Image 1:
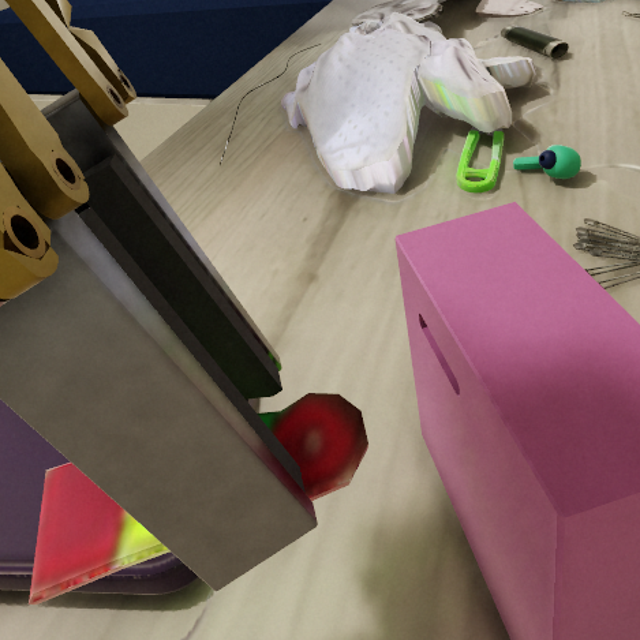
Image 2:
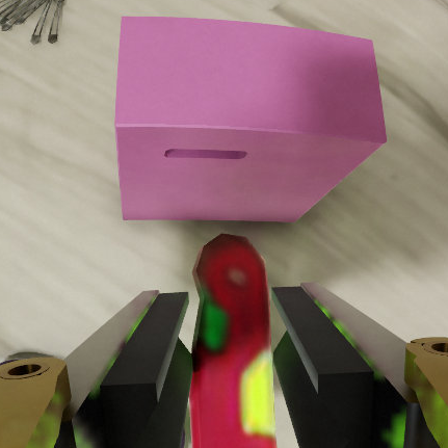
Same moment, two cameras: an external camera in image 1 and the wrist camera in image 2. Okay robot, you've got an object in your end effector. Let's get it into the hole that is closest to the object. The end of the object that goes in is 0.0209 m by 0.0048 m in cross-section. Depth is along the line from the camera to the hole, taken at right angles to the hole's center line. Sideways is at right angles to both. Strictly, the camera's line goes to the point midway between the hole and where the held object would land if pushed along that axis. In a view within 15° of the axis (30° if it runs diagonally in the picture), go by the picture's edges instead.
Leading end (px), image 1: (365, 425)
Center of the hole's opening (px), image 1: (437, 352)
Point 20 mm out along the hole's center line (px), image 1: (354, 378)
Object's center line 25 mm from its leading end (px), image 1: (255, 462)
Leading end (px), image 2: (229, 234)
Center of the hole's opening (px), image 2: (205, 154)
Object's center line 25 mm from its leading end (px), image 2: (233, 327)
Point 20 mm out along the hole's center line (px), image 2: (207, 225)
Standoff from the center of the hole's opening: 20.5 mm
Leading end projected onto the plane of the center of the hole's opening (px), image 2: (227, 164)
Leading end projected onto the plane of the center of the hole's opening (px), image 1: (453, 397)
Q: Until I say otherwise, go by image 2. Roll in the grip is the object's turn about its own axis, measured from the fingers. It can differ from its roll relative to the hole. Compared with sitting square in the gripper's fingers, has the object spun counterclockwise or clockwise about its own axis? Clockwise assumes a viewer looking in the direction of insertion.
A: Clockwise
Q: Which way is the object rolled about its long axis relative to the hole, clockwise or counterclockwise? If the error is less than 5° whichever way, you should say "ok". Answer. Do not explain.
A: Clockwise
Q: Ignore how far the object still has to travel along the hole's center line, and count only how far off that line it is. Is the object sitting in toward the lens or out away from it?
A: out
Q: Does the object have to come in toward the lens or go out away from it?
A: in
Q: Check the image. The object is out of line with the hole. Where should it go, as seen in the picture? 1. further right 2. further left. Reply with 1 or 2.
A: 2
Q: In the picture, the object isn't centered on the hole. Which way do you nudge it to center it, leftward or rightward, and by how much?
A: Leftward, 5.7 mm
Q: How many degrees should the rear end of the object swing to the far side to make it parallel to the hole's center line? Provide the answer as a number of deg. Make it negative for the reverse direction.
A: -1
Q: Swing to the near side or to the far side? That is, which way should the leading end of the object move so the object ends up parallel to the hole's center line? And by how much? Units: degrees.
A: 1° to the far side
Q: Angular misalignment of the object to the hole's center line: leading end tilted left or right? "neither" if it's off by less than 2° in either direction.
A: neither
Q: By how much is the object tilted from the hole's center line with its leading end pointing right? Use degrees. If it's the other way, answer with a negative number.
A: -1
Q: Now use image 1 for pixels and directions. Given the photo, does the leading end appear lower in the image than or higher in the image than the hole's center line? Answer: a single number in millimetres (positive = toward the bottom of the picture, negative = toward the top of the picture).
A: 9.6
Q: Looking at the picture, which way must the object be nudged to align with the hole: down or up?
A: Up
